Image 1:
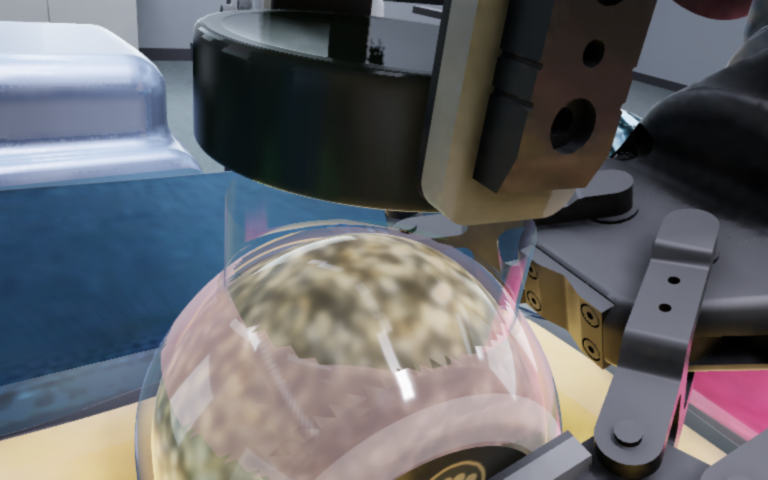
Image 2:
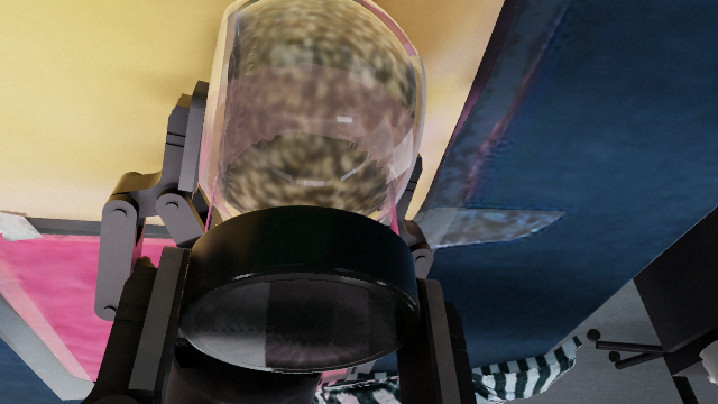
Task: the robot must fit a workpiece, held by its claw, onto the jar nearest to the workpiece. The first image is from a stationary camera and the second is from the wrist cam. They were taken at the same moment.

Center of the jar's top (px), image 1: (378, 249)
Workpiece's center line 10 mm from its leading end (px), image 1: (385, 86)

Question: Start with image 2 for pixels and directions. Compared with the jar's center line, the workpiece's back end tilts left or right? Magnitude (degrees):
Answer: Right, 1°

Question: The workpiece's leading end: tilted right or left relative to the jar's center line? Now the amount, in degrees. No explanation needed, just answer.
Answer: Left, 1°
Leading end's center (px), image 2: (303, 273)
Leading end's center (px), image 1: (379, 141)
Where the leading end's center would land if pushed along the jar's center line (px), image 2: (305, 210)
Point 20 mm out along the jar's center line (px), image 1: (392, 155)
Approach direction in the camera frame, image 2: [-0.04, -0.78, 0.62]
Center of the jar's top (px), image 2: (304, 216)
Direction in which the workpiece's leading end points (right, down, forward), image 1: [-0.12, 0.89, 0.44]
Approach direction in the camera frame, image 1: [-0.13, 0.89, 0.44]
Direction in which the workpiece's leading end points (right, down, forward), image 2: [-0.05, -0.78, 0.63]

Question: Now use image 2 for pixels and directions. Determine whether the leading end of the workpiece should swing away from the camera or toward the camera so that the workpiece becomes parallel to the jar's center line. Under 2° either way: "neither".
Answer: neither

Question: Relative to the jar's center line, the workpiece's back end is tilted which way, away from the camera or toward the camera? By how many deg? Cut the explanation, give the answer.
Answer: Toward, 1°
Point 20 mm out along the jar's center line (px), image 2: (302, 269)

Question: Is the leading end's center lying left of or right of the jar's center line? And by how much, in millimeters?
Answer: Right, 0.3 mm
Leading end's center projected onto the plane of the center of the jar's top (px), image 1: (364, 252)
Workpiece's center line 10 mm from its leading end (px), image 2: (302, 303)

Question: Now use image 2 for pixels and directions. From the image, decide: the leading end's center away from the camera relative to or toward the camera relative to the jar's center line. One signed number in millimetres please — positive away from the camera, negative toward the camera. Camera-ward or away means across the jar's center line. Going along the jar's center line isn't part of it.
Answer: -3.3

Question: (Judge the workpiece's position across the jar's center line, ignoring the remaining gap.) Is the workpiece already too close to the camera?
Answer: Yes
